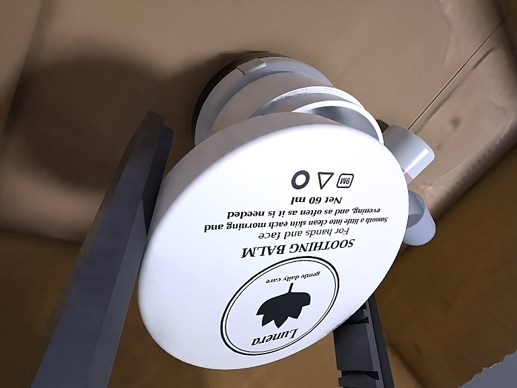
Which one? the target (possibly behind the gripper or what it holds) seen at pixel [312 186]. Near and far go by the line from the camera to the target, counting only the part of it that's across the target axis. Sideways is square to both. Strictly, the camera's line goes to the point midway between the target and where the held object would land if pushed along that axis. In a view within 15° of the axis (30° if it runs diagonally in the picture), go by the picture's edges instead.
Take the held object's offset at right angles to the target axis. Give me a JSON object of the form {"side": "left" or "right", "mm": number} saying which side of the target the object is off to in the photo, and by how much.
{"side": "left", "mm": 20}
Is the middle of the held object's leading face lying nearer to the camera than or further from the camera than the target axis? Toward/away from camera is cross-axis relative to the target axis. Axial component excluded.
Nearer
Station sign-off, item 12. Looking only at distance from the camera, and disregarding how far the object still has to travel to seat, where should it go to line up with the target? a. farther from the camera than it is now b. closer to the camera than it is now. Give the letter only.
a
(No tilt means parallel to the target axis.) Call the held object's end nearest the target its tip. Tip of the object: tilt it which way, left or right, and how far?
6° to the right
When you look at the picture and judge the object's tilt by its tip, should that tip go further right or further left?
The tip should go further right.
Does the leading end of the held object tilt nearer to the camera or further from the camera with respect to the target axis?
Further
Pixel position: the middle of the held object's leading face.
(274, 241)
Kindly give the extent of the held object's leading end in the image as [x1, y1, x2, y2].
[136, 112, 376, 333]
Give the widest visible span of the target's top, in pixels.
175 px
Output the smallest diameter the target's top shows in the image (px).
122 px
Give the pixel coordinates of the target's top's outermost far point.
(338, 228)
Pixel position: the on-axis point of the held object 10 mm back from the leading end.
(291, 265)
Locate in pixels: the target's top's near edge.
(273, 122)
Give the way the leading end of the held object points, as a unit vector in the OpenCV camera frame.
[-0.37, -0.44, 0.82]
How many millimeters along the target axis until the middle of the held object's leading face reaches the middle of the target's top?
25 mm
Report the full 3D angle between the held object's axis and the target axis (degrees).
8°
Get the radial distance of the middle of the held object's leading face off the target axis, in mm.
27 mm
